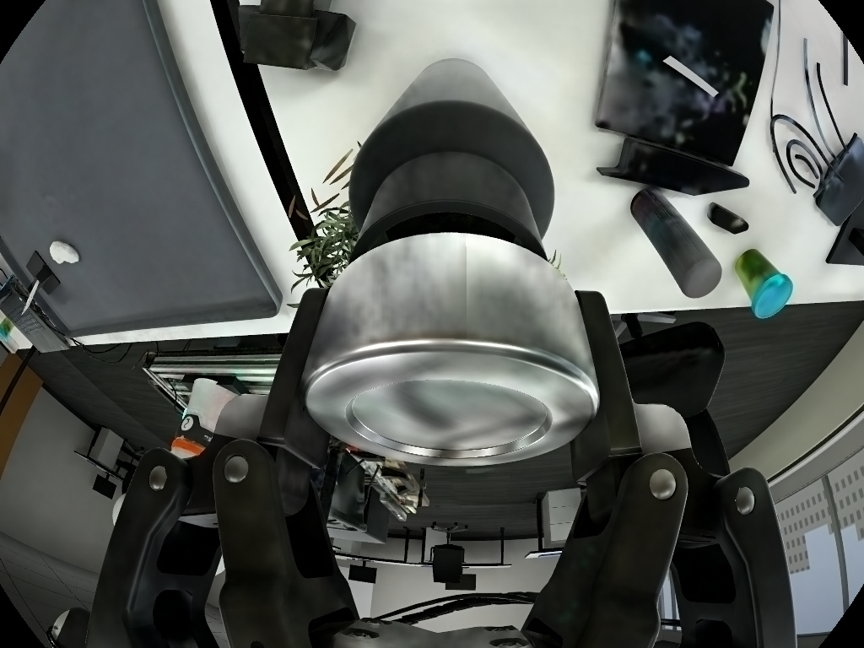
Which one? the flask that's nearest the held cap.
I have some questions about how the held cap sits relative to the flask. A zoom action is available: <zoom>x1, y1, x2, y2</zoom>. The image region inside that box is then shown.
<zoom>260, 140, 620, 500</zoom>
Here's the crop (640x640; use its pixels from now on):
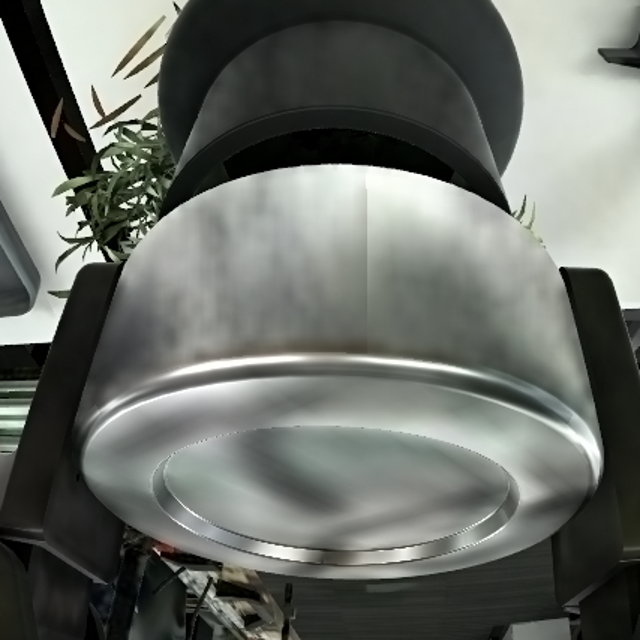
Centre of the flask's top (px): (335, 271)
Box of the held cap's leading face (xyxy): [117, 159, 568, 448]
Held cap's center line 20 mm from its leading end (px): (335, 492)
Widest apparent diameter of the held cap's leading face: 451 px
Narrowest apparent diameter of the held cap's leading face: 287 px
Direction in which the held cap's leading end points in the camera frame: [0.06, -0.78, 0.62]
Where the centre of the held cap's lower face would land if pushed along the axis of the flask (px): (343, 287)
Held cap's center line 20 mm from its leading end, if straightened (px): (336, 486)
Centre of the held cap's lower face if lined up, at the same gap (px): (332, 328)
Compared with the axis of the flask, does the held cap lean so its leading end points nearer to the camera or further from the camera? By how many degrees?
Nearer, 4 deg
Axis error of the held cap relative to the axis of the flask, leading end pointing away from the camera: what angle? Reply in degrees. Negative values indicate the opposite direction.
-4
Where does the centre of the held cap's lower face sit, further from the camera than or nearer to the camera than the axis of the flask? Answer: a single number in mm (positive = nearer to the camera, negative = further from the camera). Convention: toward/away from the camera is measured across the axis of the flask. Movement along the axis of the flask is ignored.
-3.1
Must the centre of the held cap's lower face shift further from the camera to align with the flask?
No
